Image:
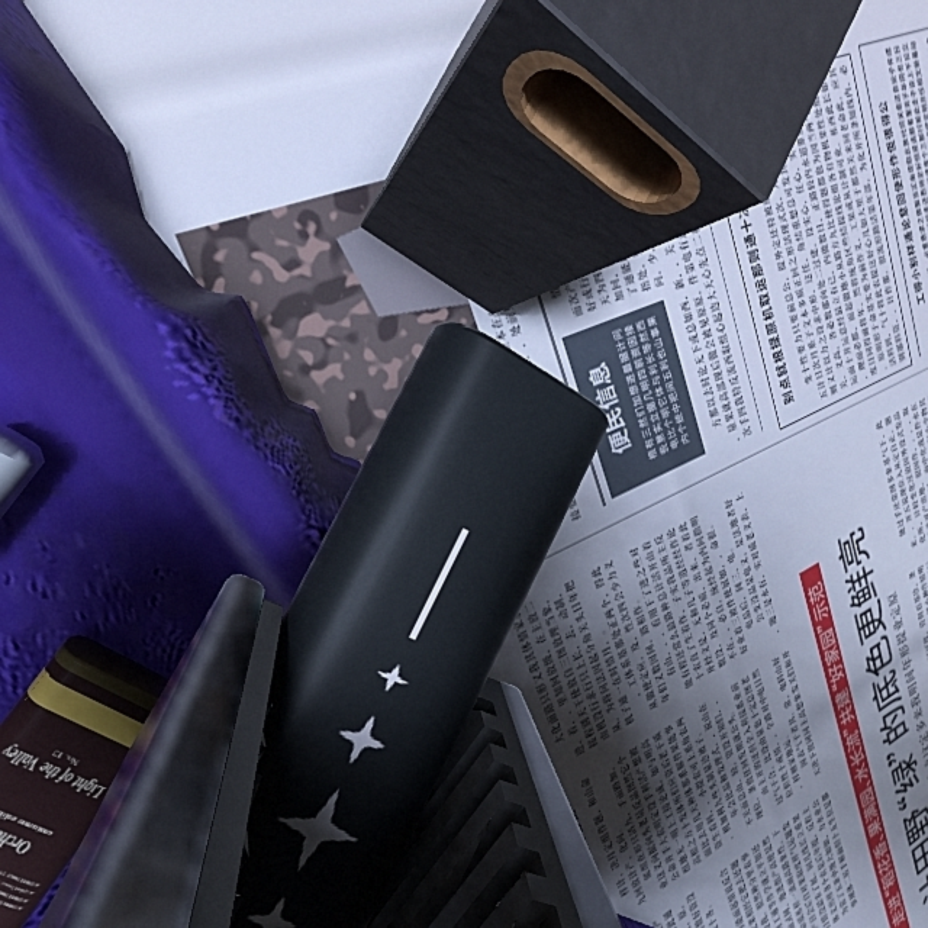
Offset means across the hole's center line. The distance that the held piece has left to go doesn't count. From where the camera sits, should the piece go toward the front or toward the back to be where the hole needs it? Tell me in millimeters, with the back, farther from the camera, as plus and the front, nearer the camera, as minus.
+5 mm

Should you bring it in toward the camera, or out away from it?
Out away from it

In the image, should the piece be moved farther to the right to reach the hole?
No

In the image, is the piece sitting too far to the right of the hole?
Yes

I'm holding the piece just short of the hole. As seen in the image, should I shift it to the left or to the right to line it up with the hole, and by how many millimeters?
To the left, 4 mm
